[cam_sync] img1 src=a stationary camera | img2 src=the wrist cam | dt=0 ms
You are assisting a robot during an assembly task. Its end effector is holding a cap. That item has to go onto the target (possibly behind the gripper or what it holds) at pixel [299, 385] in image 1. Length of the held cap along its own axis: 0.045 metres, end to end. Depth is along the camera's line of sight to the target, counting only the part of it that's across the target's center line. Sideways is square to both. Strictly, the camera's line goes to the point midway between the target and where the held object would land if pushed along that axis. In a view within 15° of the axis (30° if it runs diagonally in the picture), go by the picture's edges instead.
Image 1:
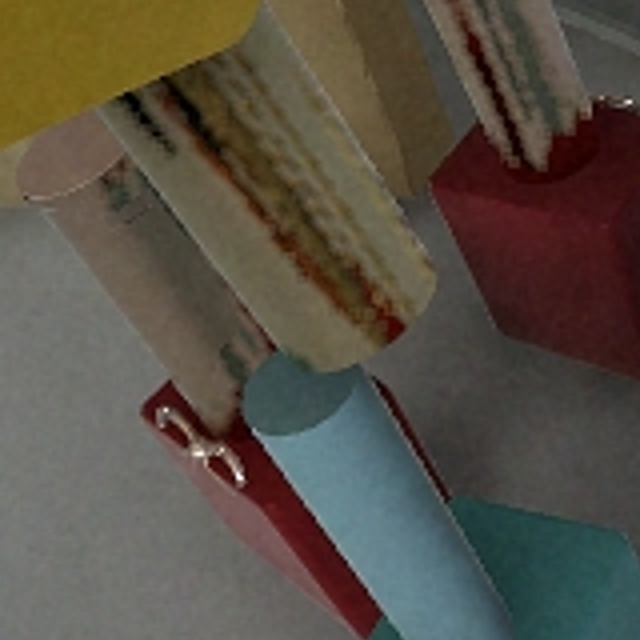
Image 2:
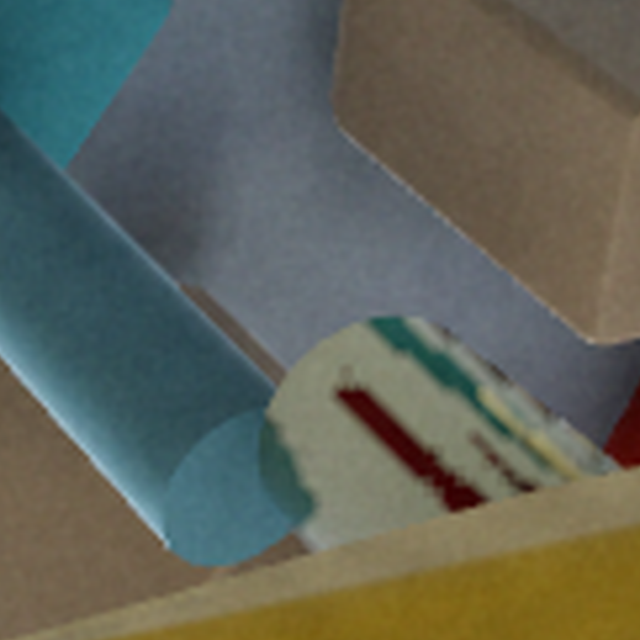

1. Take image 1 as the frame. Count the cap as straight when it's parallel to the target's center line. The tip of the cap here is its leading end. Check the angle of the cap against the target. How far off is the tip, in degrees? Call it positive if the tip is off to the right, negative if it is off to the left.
+3.7°
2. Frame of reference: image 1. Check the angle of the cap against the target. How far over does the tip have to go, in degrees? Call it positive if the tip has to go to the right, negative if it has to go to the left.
-3.7°
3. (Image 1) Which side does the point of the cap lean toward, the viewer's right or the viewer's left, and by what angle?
The viewer's right, 3.7°
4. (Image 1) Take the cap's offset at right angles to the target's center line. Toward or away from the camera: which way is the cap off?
Away from the camera
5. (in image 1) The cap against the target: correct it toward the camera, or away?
toward the camera
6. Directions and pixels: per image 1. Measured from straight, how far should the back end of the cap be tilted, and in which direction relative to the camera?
11.6°, toward the camera
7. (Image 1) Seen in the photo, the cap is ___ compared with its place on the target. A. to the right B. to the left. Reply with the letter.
A
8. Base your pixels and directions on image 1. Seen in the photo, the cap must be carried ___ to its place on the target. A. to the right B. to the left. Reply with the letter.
B
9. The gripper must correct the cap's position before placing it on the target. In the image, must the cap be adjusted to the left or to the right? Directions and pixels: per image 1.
To the left
